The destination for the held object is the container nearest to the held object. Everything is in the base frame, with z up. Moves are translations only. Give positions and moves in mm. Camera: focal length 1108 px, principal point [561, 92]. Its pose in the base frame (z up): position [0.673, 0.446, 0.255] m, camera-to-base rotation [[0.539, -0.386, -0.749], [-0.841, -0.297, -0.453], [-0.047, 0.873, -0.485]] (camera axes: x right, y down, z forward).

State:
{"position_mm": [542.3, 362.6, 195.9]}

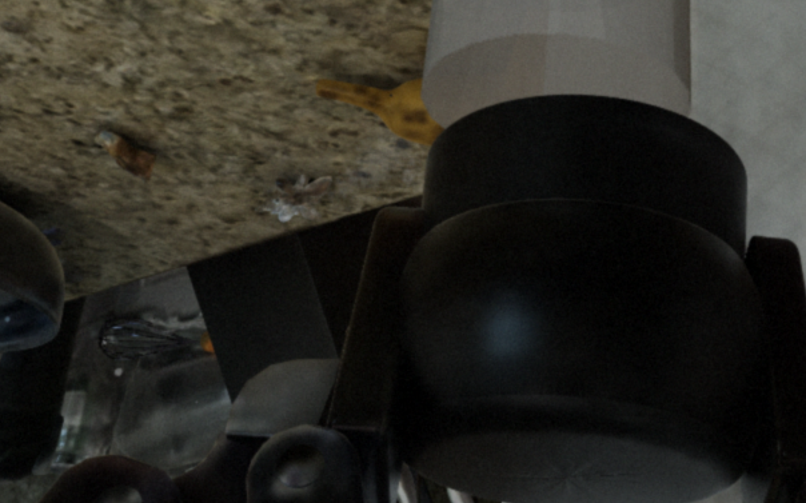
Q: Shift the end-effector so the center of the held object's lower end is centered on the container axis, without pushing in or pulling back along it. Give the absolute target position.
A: [539.6, 366.9, 195.9]
